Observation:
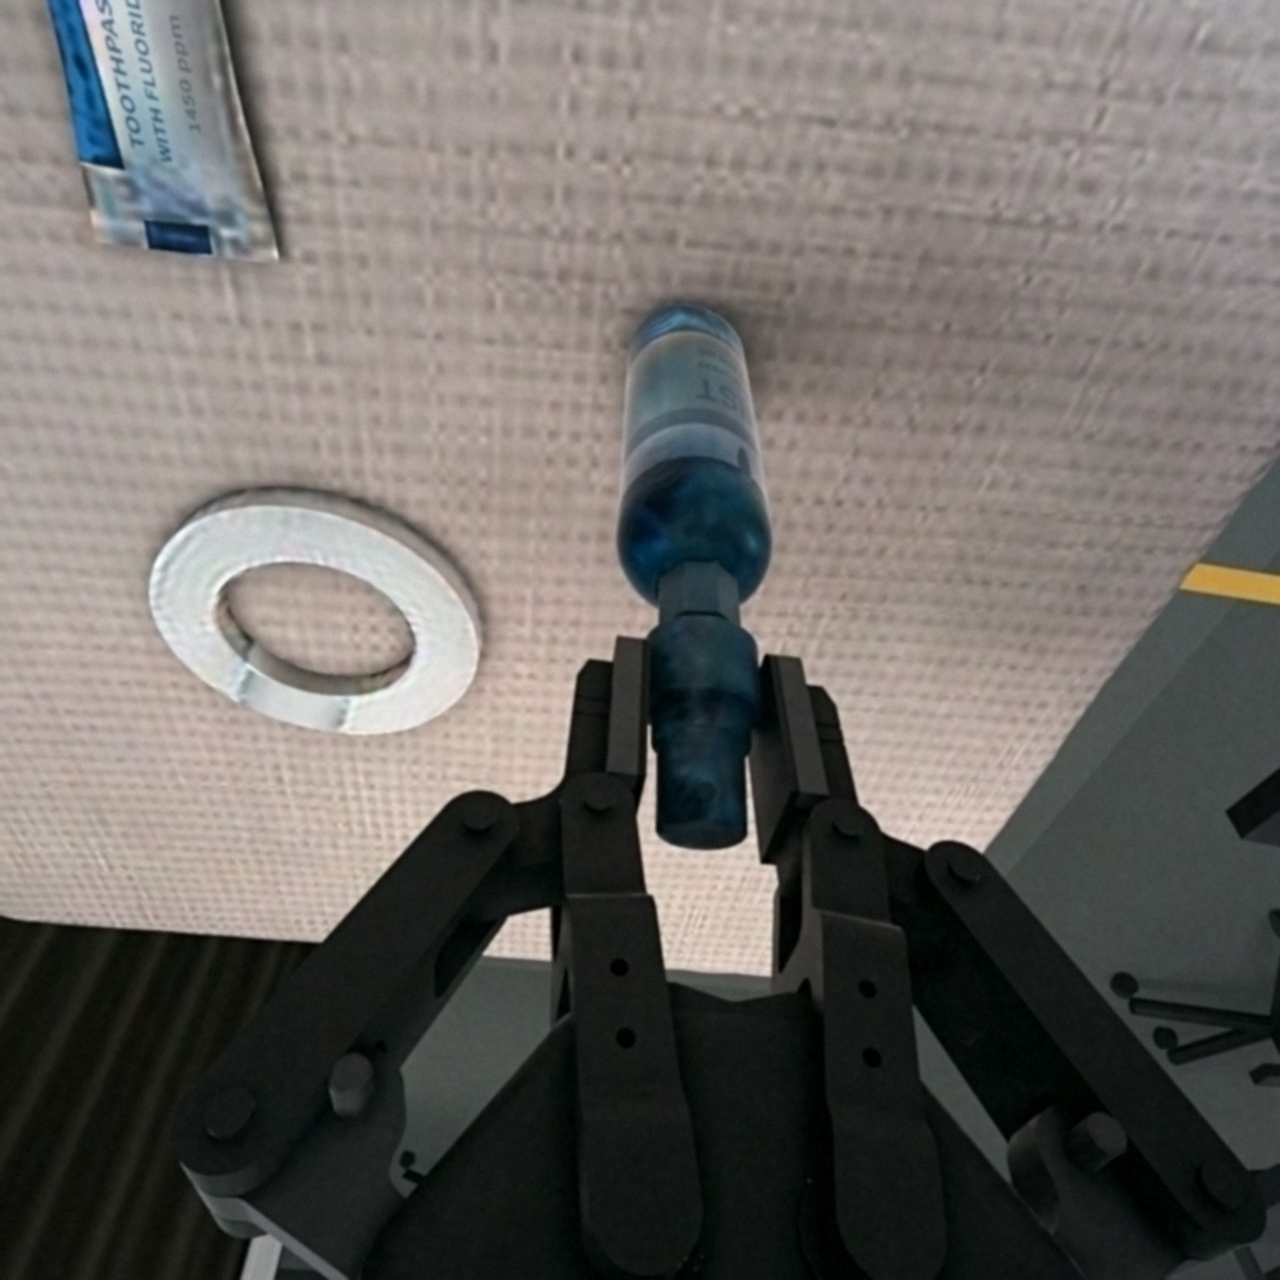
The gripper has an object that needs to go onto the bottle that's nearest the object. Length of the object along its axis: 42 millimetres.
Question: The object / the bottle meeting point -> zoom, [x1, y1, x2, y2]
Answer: [470, 550, 890, 970]
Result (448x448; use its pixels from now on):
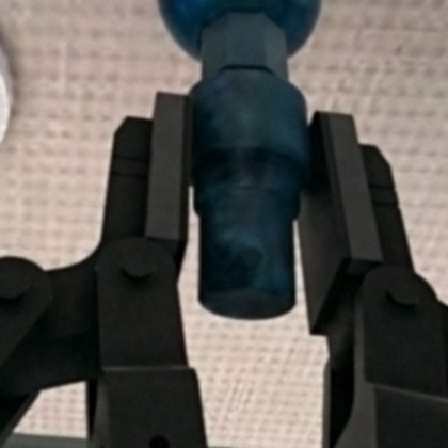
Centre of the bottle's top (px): (244, 98)
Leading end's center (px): (246, 102)
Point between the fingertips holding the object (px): (246, 160)
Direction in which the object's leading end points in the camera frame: [0.06, -0.83, 0.56]
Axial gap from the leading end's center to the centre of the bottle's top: 4 mm
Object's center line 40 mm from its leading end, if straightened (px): (253, 269)
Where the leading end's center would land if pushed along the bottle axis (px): (245, 90)
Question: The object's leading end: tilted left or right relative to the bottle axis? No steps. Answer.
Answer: Right
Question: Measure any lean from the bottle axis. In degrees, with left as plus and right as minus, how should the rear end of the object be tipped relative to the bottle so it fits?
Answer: -3°
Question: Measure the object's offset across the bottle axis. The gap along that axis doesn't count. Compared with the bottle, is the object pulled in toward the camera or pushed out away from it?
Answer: Pulled in
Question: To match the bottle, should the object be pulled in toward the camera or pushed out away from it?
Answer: Pushed out
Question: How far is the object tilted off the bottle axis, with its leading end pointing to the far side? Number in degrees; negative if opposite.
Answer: -12
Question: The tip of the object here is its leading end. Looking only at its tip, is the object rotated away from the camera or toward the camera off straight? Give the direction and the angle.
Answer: Toward the camera, 12°
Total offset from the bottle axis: 2 mm
